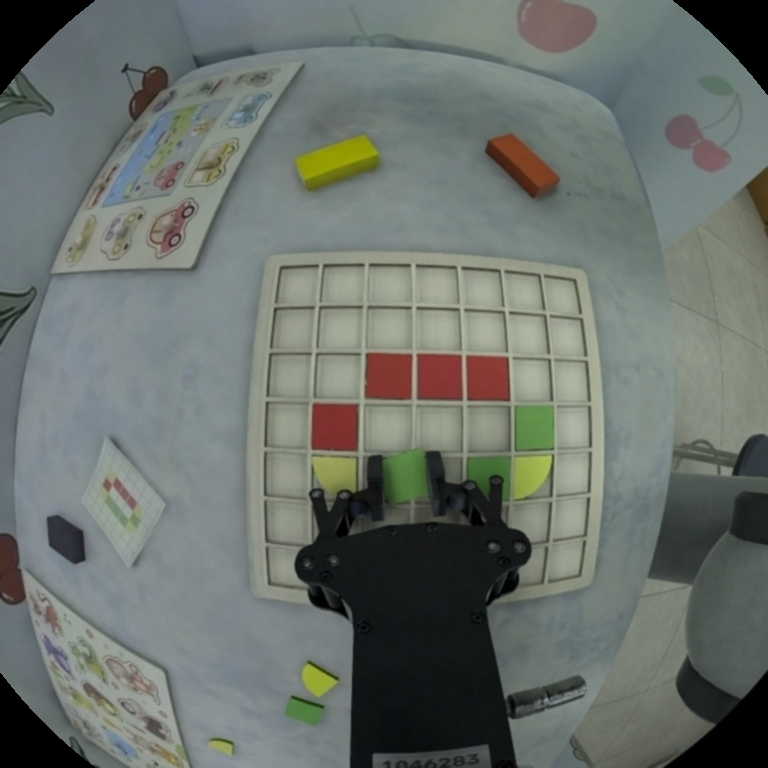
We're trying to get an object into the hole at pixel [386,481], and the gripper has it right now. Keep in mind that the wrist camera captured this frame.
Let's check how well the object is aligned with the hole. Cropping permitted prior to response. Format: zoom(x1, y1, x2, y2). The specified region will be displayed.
zoom(340, 390, 500, 550)
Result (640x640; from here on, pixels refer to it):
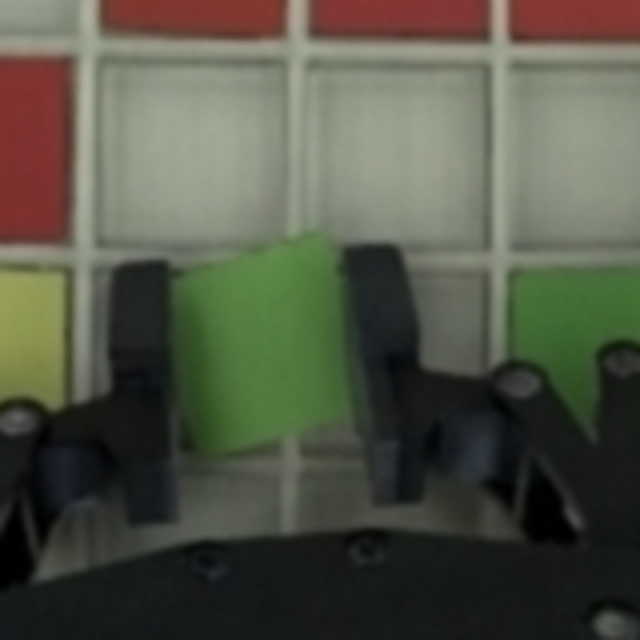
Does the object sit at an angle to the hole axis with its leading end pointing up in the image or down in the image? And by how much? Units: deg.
Unclear from this view: somewhere between 5.0 degrees up and 31.0 degrees down. I'd look again from closer, or from another side.
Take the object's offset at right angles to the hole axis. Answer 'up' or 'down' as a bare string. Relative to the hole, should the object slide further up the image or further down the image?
down
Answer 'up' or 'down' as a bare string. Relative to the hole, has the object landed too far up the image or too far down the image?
up
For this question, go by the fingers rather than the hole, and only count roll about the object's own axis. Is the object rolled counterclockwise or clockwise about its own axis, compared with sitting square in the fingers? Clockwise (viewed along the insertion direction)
counterclockwise
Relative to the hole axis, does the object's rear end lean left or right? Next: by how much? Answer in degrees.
Hard to tell from this view: probably between 22.0 degrees left and 14.0 degrees right. I'd look again from closer, or from another side.
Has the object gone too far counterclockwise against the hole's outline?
Yes
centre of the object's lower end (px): [261, 344]
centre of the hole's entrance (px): [187, 364]
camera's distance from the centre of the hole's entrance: 18.7 cm
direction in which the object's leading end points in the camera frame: [0.03, 0.16, 0.99]
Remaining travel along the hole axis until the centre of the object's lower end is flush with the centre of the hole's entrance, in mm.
Unclear when looking along the axis: about 0 to 17 mm. A side view would help.
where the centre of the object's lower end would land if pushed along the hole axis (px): [261, 343]
